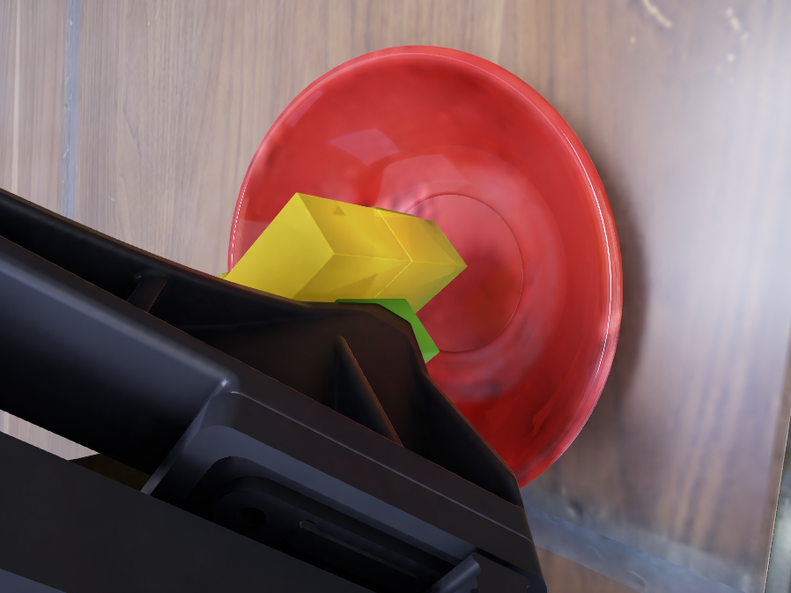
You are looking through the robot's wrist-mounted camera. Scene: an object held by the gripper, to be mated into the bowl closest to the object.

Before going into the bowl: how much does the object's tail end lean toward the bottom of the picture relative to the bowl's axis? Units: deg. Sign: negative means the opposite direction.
-4
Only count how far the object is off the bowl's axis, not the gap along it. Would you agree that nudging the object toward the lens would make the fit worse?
Yes
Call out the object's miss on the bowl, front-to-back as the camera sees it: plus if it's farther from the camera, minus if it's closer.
-6.1 mm
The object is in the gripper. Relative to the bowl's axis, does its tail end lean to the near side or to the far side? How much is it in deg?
0 deg
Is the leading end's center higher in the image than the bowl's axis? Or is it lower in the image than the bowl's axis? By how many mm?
lower, 8.9 mm
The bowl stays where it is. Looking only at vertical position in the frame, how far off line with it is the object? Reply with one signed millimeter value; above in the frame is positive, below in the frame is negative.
-8.9 mm
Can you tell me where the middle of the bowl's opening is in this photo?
[375, 279]
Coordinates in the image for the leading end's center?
[386, 304]
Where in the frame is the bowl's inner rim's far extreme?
[232, 299]
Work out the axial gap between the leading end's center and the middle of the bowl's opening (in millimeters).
3.7 mm
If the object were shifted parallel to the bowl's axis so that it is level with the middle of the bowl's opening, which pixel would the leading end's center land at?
[392, 303]
